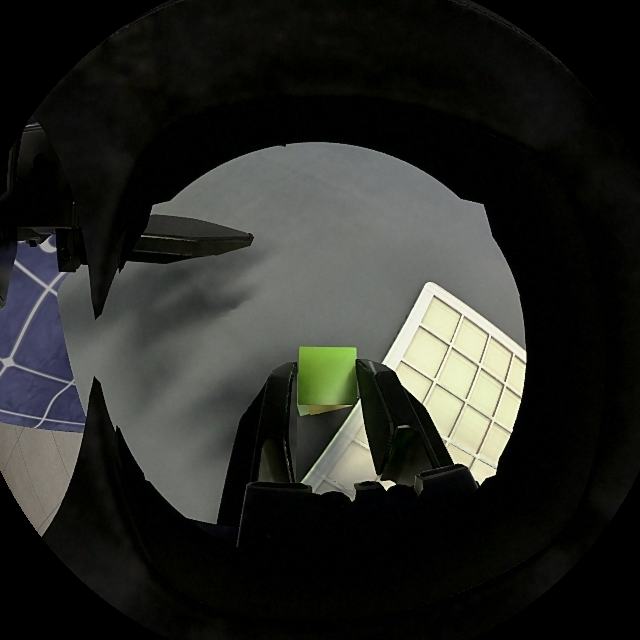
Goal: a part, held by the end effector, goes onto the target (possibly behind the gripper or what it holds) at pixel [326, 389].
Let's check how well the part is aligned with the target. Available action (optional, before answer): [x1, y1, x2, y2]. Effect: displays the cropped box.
[270, 330, 370, 430]
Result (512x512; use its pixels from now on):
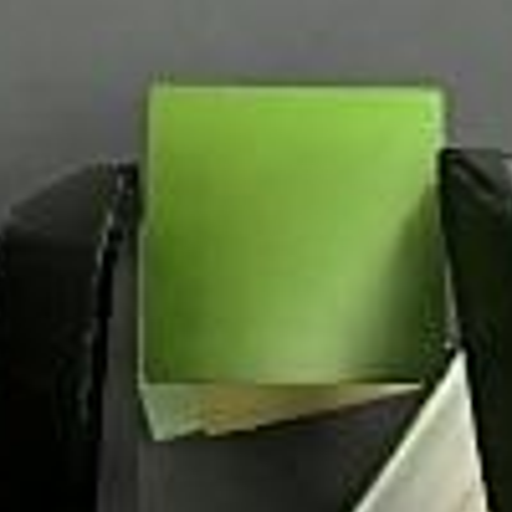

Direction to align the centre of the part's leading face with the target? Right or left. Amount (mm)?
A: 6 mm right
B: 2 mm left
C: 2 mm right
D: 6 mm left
C

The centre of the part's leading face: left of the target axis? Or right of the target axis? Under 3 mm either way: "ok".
ok

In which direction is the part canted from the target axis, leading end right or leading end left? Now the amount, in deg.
Can't tell exactly from this view: somewhere between 27 degrees left and 17 degrees right. I'd look again from closer, or from another side.

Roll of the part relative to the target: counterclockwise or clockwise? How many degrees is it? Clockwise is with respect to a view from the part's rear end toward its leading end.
13 degrees clockwise

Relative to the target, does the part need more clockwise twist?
No.

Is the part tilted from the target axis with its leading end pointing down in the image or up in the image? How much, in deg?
Unclear from this view: somewhere between 7 degrees up and 38 degrees down. A closer look or another angle would help.

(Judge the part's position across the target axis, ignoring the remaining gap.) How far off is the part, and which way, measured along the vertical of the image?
2 mm toward the top
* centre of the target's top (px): [291, 304]
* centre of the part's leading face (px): [294, 237]
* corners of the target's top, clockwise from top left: [156, 218], [374, 172], [427, 387], [203, 438]
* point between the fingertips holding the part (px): [295, 190]
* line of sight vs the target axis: 7 degrees
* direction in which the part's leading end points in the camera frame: [-0.04, 0.34, 0.94]

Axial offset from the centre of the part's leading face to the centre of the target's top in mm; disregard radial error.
Can't tell exactly from nearly end-on: probably 27 to 43 mm. A side view would settle it.
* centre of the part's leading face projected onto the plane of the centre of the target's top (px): [277, 284]
